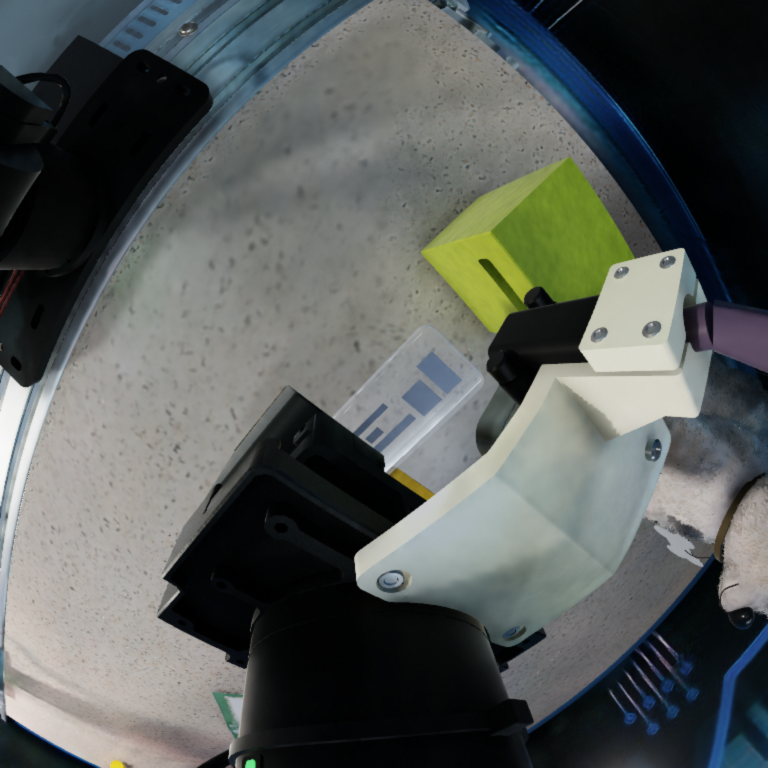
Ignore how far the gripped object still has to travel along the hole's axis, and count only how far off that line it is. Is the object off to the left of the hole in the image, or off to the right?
It's off to the left.
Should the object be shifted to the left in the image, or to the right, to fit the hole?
It should be shifted to the right.
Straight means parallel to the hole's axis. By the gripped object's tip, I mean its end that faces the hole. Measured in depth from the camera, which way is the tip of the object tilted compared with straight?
Toward the camera
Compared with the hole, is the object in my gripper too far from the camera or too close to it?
It's too far from the camera.
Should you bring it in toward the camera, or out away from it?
In toward the camera
